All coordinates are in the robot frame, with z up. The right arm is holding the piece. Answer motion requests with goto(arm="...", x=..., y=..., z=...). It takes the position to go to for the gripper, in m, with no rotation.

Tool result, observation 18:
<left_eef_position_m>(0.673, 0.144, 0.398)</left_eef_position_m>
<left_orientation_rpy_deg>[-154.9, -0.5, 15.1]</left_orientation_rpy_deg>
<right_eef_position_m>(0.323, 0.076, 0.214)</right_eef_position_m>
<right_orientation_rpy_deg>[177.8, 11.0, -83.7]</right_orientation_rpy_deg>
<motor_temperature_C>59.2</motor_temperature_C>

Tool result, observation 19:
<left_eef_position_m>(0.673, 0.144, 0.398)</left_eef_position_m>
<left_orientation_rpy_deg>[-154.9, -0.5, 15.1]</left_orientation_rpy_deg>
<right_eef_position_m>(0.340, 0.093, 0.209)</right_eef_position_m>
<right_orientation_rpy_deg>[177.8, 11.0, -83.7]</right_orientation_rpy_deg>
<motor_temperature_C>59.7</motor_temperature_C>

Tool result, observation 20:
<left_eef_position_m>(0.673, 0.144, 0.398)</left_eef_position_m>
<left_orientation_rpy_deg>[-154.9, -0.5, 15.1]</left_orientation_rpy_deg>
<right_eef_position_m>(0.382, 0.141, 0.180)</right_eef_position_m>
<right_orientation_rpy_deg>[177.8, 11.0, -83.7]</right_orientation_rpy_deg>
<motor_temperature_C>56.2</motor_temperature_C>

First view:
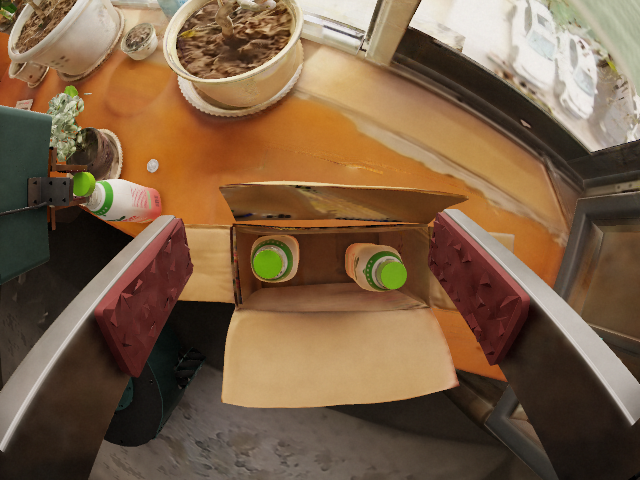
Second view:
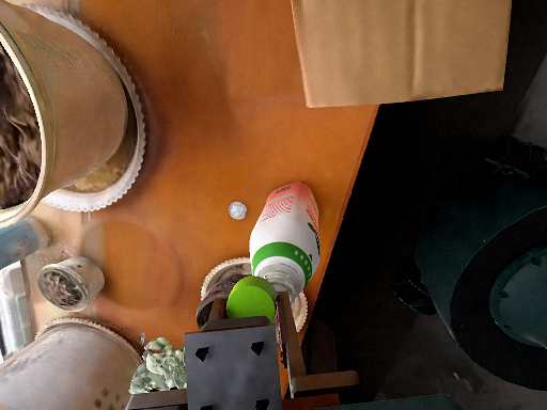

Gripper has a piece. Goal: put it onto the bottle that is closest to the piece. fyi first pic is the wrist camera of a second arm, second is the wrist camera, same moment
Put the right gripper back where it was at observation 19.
goto(arm="right", x=0.340, y=0.093, z=0.209)
